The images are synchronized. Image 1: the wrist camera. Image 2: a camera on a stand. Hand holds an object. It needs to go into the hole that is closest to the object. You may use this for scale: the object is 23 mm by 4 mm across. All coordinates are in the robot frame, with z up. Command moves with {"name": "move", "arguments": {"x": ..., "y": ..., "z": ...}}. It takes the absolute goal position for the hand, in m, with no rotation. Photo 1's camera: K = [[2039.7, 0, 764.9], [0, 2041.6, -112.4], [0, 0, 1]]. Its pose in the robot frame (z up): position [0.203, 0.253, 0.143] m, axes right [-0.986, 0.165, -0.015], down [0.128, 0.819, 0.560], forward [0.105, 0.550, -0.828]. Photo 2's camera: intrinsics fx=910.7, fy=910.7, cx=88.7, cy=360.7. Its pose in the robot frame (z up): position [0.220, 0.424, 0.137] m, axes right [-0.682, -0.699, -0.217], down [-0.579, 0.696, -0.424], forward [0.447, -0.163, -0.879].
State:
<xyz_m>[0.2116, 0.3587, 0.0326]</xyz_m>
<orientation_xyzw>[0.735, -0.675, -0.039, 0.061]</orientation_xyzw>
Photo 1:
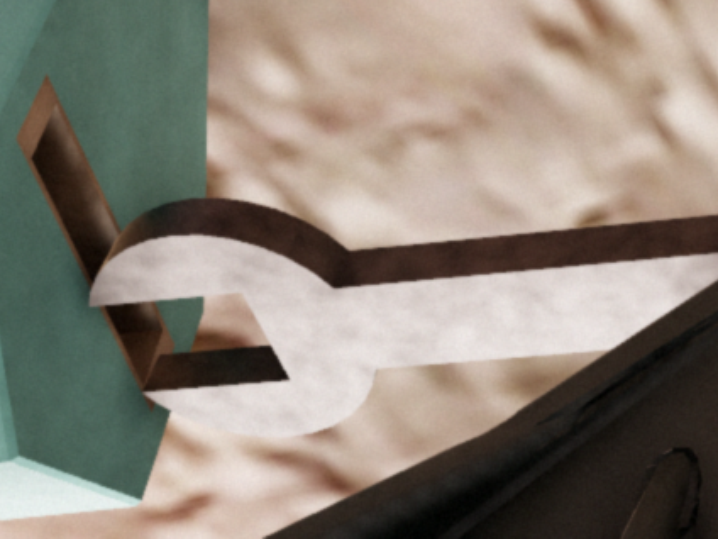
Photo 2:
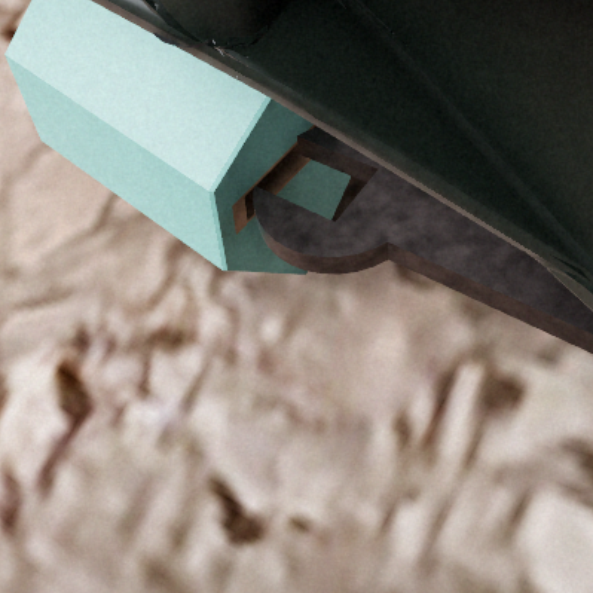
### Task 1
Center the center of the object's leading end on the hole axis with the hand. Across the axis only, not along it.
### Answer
{"name": "move", "arguments": {"x": 0.2116, "y": 0.3524, "z": 0.0296}}
